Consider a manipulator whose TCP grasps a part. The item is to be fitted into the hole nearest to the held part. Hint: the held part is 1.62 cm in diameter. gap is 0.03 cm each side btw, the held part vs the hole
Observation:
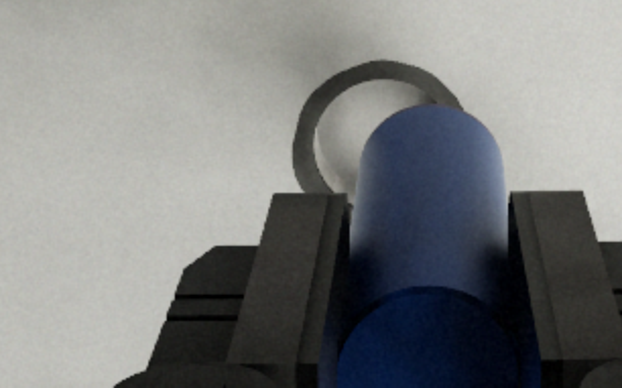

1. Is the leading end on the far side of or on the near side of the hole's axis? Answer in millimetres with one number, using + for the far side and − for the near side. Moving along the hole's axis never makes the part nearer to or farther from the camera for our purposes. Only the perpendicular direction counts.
-3

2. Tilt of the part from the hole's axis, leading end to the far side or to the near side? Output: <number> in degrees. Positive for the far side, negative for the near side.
-1.8

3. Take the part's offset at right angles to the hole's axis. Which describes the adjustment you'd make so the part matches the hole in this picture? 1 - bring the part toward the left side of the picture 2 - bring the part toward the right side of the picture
1

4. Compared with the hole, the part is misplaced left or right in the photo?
Right

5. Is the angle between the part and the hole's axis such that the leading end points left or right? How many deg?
0.4° right
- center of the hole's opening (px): (384, 147)
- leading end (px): (431, 171)
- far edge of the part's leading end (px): (428, 239)
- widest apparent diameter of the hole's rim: 142 px
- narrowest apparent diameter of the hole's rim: 134 px
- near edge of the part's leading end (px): (434, 102)
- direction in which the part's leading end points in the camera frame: [-0.04, -0.20, 0.98]
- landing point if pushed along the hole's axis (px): (431, 127)
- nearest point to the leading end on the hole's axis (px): (380, 192)
